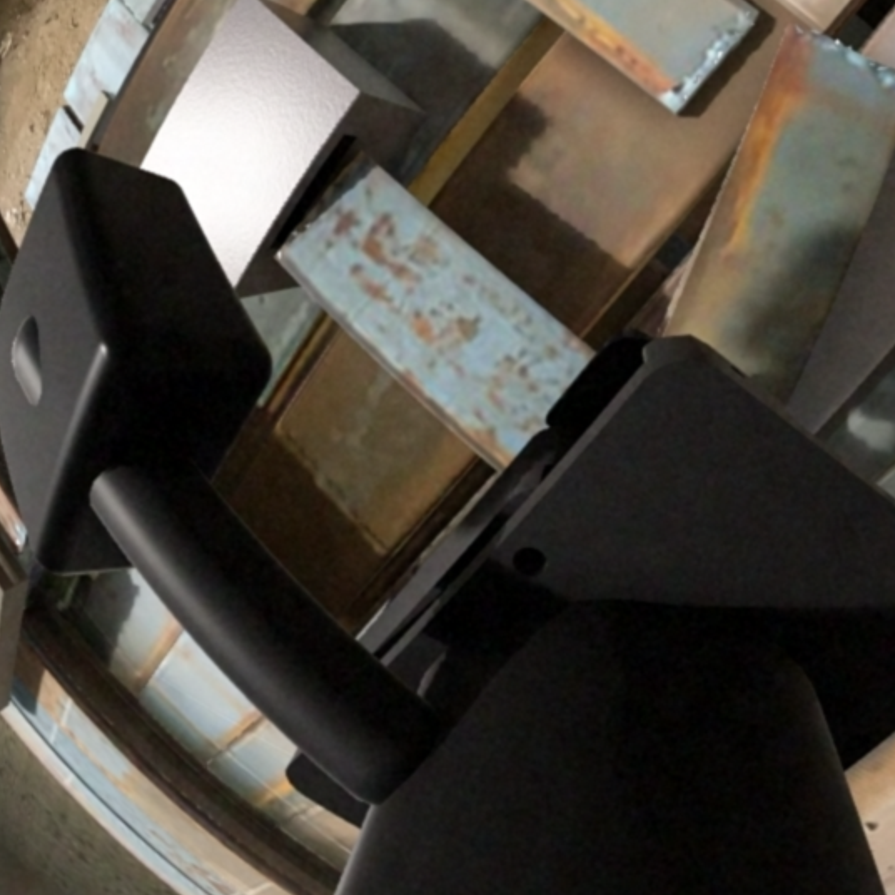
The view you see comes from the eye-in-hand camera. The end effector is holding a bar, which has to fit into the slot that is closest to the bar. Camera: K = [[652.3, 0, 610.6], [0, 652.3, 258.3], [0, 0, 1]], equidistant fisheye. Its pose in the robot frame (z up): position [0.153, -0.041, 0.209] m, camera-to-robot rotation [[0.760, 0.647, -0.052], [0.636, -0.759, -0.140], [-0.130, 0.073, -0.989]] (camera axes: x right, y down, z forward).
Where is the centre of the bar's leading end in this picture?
(319, 204)
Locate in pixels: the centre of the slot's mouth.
(311, 193)
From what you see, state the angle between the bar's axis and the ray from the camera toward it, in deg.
60.5
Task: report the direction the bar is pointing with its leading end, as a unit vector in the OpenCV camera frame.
[-0.77, -0.63, 0.12]
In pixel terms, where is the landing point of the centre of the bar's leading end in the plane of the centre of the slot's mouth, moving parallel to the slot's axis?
(313, 198)
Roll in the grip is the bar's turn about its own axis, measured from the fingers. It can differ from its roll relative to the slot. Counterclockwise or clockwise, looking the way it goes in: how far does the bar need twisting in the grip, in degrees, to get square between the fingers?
counterclockwise, 11.3 degrees
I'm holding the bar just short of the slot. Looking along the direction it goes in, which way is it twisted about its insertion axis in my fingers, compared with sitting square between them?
Clockwise
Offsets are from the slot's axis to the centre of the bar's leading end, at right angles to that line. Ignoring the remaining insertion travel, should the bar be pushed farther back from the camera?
No.
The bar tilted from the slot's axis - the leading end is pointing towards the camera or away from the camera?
away
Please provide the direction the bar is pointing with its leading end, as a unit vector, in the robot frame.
[-1.00, -0.03, -0.07]
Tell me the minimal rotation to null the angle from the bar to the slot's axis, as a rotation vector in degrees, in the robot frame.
[0, 4, -2]
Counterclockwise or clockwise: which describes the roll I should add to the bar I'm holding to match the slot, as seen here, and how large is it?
Counterclockwise, 13.9°.
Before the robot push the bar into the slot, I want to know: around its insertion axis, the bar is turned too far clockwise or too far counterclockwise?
Too far clockwise
